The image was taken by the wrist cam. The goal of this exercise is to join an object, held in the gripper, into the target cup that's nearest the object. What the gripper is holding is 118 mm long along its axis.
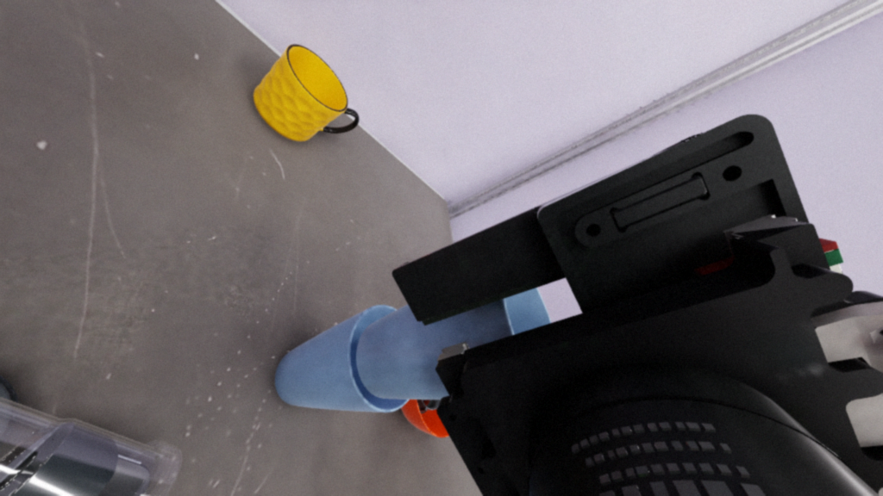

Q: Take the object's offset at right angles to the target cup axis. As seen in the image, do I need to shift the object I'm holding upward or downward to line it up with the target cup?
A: upward

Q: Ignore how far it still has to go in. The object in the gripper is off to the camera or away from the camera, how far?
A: To the camera, 22 mm.

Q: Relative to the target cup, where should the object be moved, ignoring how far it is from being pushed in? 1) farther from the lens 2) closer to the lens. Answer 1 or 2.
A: 1
